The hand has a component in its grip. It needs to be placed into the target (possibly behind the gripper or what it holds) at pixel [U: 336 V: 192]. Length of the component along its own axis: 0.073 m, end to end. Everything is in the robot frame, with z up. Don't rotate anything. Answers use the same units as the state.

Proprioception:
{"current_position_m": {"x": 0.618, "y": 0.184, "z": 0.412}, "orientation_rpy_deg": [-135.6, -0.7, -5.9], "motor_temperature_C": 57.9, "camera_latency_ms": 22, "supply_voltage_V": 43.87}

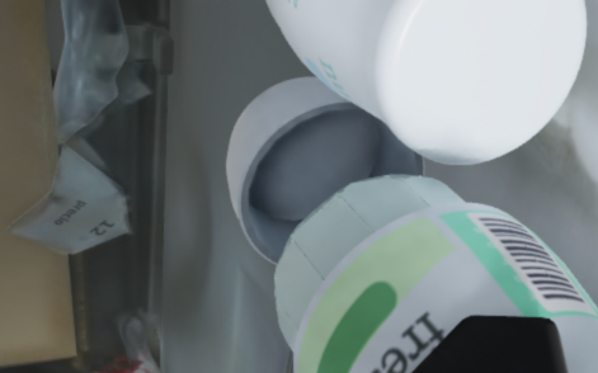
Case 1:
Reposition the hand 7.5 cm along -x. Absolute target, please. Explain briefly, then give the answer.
Now at {"x": 0.618, "y": 0.184, "z": 0.412}
Move by {"x": -0.075, "y": 0.000, "z": 0.000}
x: 0.618 - 0.075 = 0.543
y: 0.184 + 0.000 = 0.184
z: 0.412 + 0.000 = 0.412
Answer: {"x": 0.543, "y": 0.184, "z": 0.412}

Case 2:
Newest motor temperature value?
57.9 C

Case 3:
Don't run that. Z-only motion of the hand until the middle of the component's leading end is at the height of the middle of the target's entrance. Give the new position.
{"x": 0.618, "y": 0.184, "z": 0.360}
